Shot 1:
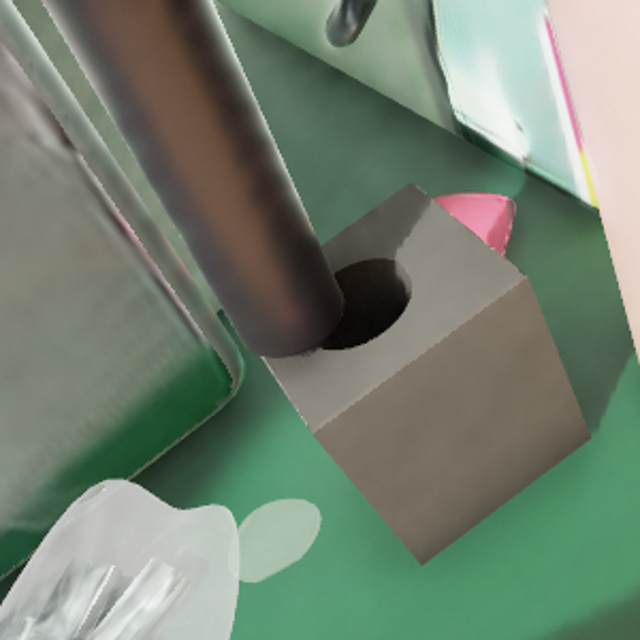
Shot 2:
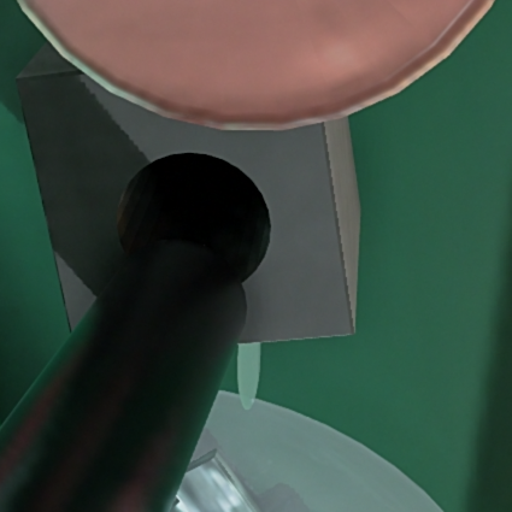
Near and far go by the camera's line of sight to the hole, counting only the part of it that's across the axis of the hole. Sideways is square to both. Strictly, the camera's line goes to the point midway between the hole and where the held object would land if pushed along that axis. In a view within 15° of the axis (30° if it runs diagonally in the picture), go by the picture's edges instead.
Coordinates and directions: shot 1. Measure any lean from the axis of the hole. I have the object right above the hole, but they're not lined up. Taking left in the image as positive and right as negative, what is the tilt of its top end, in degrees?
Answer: -7°
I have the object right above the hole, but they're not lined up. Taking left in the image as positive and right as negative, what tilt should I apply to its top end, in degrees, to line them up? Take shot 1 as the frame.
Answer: 7°
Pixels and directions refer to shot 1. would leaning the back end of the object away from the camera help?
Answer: no
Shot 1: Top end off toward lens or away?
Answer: away
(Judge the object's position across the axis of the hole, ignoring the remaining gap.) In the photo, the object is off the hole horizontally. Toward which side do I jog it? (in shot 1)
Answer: The right side
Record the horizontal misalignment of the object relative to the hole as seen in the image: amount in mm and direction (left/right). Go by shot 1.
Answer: 10.4 mm left
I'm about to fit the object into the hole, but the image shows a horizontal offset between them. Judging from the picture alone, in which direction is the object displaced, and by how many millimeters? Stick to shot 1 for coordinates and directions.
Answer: Left, 10.4 mm.
